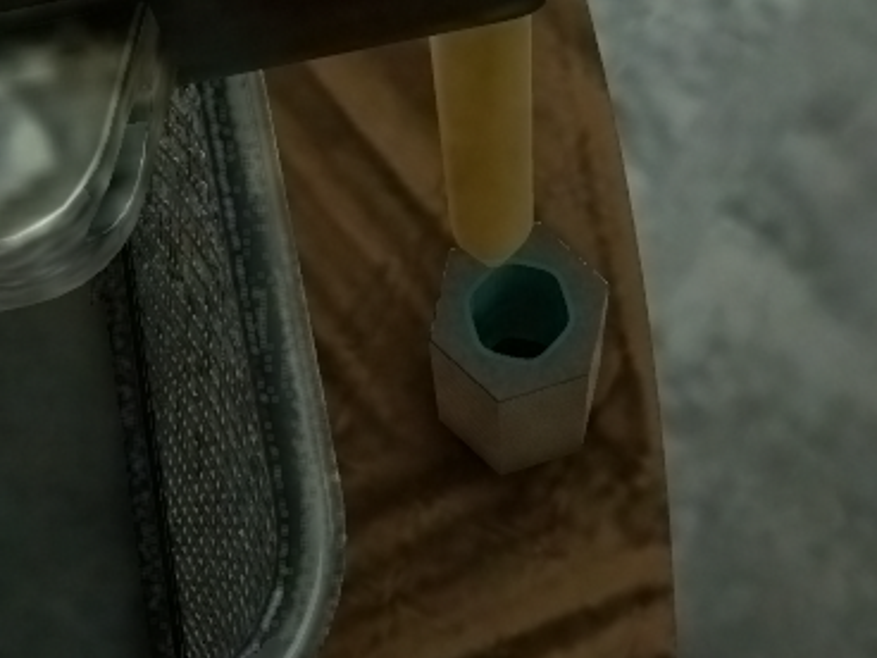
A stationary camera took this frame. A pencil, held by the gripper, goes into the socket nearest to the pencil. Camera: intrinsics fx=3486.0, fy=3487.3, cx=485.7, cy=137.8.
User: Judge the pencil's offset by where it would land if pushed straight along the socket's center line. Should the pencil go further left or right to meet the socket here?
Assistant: right
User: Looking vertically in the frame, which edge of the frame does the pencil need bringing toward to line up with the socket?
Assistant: The bottom edge
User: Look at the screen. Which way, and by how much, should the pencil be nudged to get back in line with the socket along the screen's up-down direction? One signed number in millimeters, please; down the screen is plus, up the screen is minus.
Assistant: +3.1 mm
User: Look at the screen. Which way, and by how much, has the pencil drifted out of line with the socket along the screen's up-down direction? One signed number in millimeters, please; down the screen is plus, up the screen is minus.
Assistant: -3.1 mm
